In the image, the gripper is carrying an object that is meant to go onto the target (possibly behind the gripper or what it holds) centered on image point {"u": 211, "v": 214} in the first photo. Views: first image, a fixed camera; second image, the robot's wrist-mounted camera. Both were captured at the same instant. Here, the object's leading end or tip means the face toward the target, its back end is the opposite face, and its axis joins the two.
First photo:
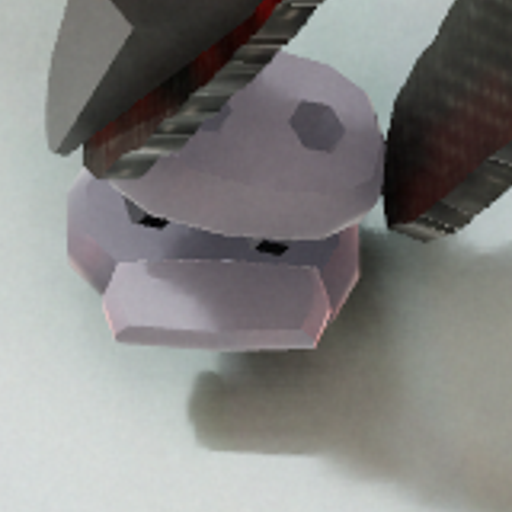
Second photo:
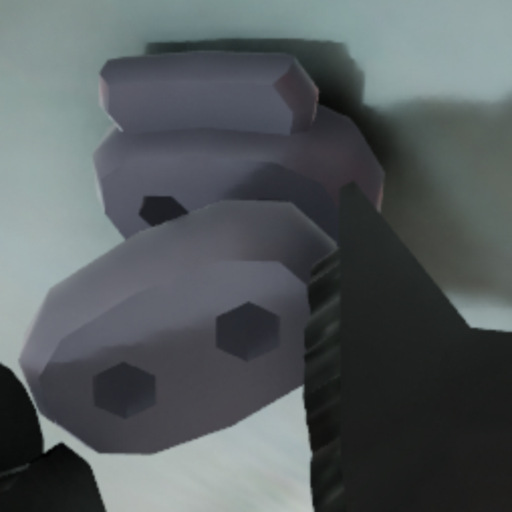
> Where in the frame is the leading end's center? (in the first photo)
[220, 162]

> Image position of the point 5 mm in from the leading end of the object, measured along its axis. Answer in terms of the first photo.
[248, 130]

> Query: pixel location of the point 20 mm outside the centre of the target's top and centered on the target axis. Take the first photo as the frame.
[207, 97]

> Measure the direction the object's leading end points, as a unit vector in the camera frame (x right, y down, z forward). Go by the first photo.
[-0.41, 0.49, 0.77]

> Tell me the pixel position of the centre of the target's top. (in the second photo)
[220, 216]

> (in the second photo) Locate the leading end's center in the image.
[187, 297]

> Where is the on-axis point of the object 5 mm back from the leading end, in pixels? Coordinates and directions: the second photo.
[186, 341]

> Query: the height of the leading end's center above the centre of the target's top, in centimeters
0.84

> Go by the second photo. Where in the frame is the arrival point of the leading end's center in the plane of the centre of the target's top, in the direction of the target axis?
[226, 212]

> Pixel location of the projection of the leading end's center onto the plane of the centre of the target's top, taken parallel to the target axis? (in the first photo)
[221, 210]

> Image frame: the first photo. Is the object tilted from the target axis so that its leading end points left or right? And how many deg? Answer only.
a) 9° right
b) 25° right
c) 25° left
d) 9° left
c

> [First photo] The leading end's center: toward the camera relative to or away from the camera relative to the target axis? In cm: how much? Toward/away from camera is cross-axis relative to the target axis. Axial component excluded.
0.03 cm away

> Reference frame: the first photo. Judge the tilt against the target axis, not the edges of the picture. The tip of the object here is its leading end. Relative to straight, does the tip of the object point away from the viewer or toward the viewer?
toward

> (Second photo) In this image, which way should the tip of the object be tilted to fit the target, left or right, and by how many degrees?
Right, 13 degrees

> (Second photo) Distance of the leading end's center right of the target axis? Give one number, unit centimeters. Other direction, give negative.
+0.03

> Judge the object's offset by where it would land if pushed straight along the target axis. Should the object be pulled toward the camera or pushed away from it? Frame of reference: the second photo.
pushed

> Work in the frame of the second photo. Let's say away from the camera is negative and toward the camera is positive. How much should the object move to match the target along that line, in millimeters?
-0.7 mm
